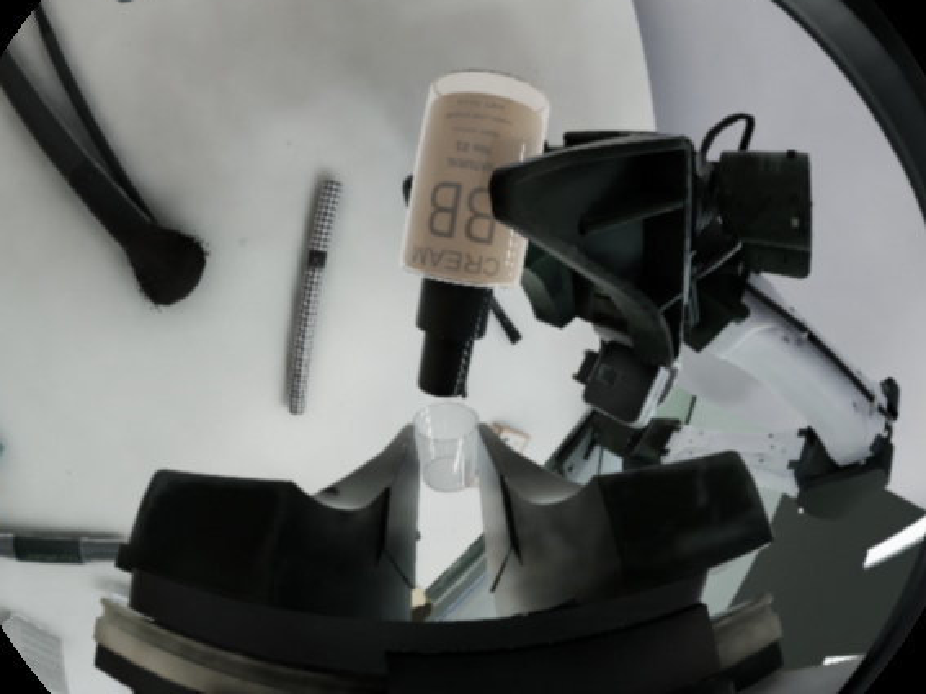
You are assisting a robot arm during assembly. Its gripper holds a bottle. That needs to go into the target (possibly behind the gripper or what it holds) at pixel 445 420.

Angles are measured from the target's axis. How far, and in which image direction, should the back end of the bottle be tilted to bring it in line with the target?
11.1° to the left
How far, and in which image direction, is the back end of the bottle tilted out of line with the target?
11.1° to the right
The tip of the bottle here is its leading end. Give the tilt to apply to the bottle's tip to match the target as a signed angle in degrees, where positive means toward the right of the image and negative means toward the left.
+11.1°
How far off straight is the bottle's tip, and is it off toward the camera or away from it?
7.8°, toward the camera
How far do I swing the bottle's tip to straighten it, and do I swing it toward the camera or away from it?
7.8°, away from the camera
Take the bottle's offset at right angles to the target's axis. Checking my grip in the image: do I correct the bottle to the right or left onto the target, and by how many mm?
Right, 1 mm
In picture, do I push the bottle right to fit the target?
Yes
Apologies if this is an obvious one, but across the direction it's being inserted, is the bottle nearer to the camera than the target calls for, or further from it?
further
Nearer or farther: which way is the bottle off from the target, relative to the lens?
Farther
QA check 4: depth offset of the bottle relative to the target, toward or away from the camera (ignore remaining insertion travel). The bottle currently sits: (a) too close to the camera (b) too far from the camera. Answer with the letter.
b
